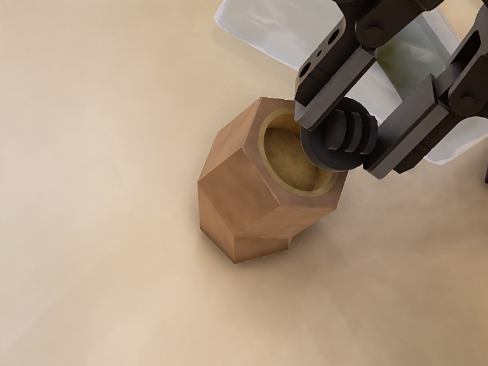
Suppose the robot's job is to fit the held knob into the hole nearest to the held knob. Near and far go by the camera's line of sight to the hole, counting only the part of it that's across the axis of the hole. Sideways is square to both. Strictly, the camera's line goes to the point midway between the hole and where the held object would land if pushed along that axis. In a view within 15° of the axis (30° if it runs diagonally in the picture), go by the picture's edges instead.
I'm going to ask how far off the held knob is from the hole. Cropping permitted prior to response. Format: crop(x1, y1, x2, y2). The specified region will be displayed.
crop(220, 50, 420, 250)
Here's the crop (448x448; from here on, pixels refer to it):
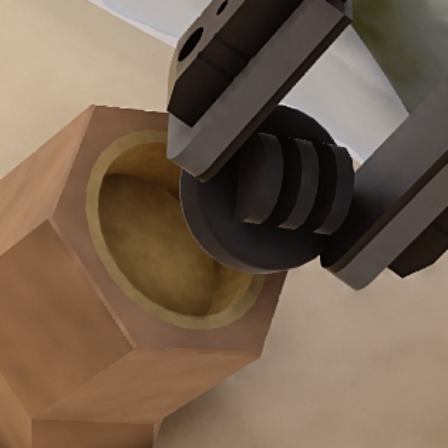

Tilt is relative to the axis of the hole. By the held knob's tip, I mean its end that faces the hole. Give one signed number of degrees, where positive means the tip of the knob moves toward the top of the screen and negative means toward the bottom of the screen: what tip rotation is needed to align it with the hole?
-9

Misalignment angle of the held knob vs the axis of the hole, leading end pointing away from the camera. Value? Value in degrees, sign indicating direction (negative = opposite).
+19

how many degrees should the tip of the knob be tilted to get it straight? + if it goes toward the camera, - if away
+19°

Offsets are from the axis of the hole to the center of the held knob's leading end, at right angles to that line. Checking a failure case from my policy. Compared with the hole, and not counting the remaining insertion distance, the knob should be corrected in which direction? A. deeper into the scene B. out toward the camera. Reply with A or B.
B

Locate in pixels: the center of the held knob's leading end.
(253, 192)

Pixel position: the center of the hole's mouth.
(178, 228)

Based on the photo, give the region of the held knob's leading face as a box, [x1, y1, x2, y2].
[178, 109, 327, 274]

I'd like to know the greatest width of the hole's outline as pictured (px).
188 px

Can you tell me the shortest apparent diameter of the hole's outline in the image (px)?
139 px

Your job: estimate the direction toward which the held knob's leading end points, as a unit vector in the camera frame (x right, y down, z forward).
[-0.36, 0.07, 0.93]

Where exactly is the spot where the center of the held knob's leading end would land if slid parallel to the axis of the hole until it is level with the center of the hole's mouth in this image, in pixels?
(222, 214)

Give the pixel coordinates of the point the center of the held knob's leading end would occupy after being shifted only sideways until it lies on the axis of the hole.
(208, 206)

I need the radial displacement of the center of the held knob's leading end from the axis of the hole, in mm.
10.1 mm
